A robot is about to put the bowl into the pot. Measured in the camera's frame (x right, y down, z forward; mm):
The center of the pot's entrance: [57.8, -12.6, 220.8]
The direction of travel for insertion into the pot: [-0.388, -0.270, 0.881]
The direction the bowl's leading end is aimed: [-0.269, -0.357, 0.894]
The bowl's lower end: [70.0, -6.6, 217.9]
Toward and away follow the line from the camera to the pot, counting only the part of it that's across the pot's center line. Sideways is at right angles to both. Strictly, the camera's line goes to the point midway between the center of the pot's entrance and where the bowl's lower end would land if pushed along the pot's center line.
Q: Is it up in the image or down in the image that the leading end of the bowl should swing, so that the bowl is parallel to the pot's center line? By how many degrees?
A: Down, 7 deg
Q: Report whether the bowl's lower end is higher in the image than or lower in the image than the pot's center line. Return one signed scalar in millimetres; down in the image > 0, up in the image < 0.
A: 1
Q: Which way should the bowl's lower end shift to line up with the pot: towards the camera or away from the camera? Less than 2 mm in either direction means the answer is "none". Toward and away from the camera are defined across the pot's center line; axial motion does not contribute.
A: Towards
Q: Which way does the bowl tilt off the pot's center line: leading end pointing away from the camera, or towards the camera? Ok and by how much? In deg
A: Away, 5 deg
